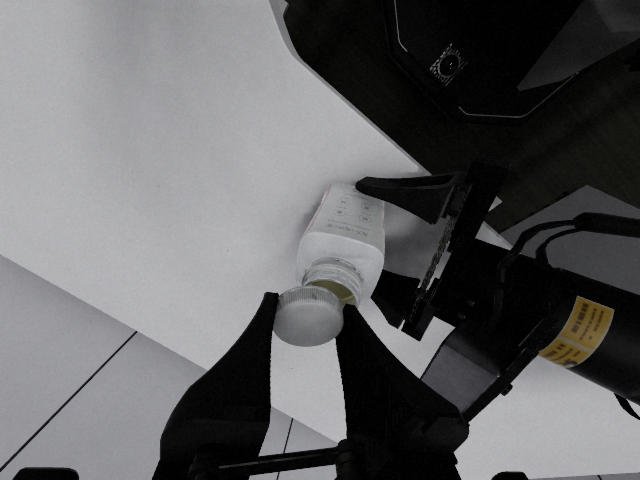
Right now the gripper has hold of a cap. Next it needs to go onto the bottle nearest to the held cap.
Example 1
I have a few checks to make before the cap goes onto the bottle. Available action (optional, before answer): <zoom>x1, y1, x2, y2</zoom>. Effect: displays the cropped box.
<zoom>250, 220, 400, 370</zoom>
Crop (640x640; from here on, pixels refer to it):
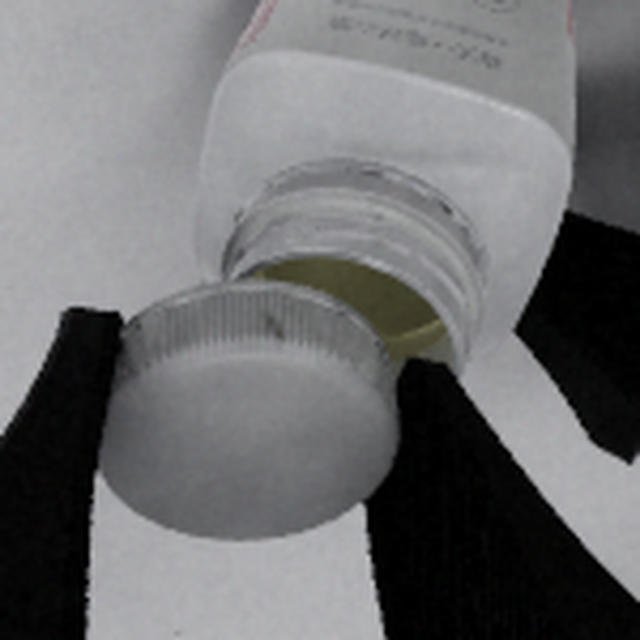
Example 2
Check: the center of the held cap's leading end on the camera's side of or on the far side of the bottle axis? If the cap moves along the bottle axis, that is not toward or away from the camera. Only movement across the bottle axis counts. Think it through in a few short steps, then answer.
Leading end at (246, 384), bottle at (337, 346)
Gap along the axis ≈ 8.6 mm
Pushed straight on, it lands at (261, 337)
Its miss has a component of 13.9 px away from the camera
Scale that way ≈ 4.83 px/mm
Offset = 13.9 / 4.83 = 2.9 mm
So: Far side
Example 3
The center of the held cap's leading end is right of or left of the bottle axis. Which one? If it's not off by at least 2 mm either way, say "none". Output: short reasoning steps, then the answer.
Leading end at (246, 384), bottle at (337, 346)
Gap along the axis ≈ 8.6 mm
Pushed straight on, it lands at (261, 337)
Its miss has a component of 74.7 px left
Scale that way ≈ 7.09 px/mm
Offset = 74.7 / 7.09 = 10.5 mm
So: Left
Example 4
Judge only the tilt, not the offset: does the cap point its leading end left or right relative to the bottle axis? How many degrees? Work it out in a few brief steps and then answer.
Leading end at (246, 384)
10 mm back along its center line: (247, 447)
If it were straight, that would be at (226, 445)
The difference has a component of 20.8 px right
At about 7.85 px/mm, that's 20.8 / 7.85 = 2.6 mm
Its rear end leans asin(2.6 / 10) = 15° that way, so its leading end points left
So: 15° left
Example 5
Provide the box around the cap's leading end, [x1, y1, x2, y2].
[99, 277, 392, 475]
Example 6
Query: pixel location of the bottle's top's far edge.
(312, 423)
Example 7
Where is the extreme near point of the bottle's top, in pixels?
(365, 256)
